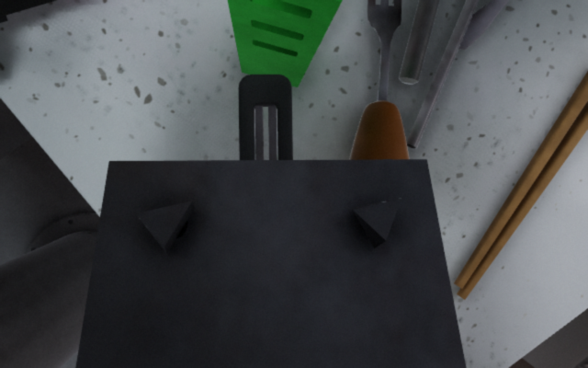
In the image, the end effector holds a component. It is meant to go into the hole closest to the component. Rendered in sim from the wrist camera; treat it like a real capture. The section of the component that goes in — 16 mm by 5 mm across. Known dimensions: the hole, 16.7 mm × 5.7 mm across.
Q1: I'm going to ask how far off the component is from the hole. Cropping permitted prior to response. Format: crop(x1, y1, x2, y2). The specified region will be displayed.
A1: crop(150, 0, 390, 240)
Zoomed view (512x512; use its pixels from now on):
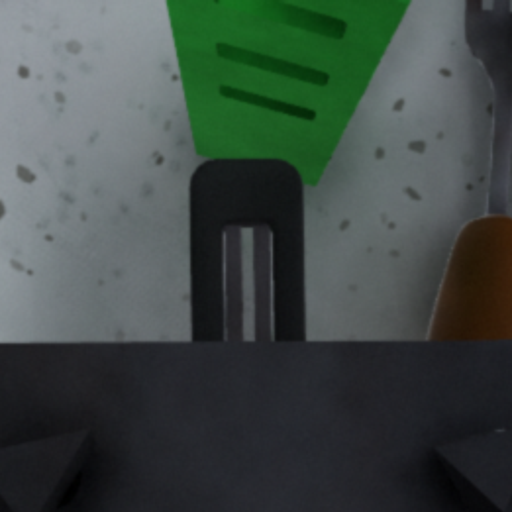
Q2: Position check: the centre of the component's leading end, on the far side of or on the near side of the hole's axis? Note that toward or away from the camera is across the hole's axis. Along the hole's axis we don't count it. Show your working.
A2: Leading end at (246, 161), hole at (272, 64)
Gap along the axis ≈ 15.4 mm
Pushed straight in, it lands at (272, 54)
Its miss has a component of 9.5 px to the near side
Scale that way ≈ 2.62 px/mm
Offset = 9.5 / 2.62 = 3.6 mm
So: near side
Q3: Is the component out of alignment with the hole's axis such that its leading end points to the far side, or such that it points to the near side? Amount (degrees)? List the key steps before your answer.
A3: If it were straight, the component would be seen about 77° from end-on
It's seen about 73° from end-on
Its tail end leans 77 - 73 = 4° to the near side, so its leading end points to the far side
So: far side, 4 degrees
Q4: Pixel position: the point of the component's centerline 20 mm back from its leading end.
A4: (248, 302)
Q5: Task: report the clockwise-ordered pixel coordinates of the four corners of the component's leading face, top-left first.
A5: (194, 156), (296, 156), (295, 166), (198, 167)
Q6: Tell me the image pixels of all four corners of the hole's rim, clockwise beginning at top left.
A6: (216, 40), (330, 73), (325, 87), (217, 56)
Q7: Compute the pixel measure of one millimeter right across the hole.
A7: 6.9
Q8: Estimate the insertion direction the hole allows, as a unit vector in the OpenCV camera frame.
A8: [0.24, -0.97, -0.04]
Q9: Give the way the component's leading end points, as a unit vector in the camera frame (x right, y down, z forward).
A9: [-0.02, -1.00, 0.00]
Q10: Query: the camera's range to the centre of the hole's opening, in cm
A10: 12.0 cm
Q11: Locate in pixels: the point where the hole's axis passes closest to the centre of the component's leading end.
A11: (248, 168)
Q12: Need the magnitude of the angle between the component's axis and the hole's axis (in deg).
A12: 15 degrees
